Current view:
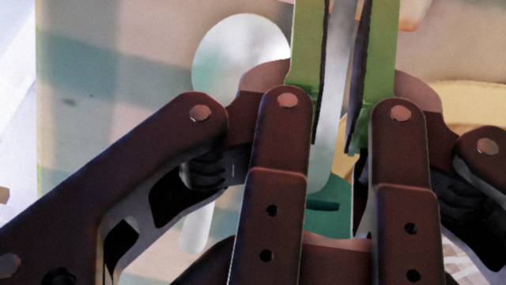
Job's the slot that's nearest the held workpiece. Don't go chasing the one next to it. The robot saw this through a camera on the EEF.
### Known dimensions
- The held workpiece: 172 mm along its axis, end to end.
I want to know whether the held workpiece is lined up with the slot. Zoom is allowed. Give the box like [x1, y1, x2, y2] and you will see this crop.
[210, 90, 390, 270]
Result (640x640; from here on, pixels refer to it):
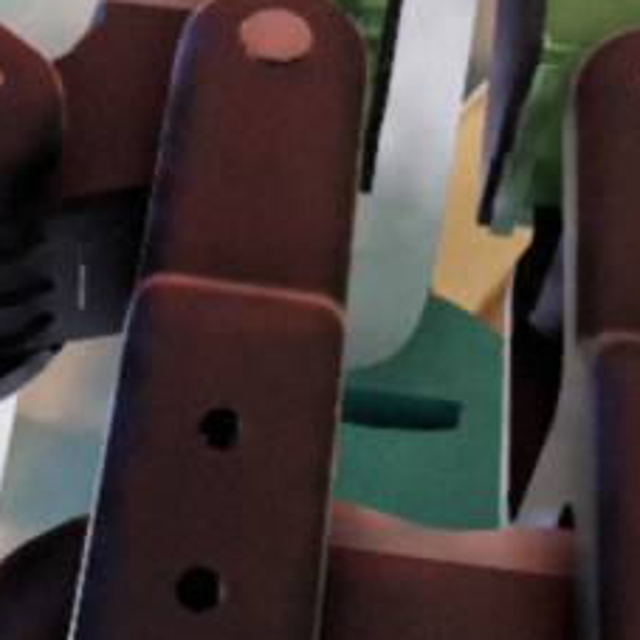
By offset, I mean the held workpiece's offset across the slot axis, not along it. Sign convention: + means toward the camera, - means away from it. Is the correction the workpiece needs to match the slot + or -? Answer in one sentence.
The correction is +.
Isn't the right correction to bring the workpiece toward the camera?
Yes
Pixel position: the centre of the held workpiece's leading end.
(337, 364)
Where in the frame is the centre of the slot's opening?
(374, 409)
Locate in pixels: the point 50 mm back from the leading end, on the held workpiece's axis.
(401, 57)
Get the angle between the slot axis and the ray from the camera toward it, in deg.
39°
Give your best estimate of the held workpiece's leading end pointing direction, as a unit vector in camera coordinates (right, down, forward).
[-0.05, 0.63, 0.77]
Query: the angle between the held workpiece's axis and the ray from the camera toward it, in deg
35°
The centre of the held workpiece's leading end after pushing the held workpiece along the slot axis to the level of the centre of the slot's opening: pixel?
(336, 371)
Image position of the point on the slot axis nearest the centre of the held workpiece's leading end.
(376, 402)
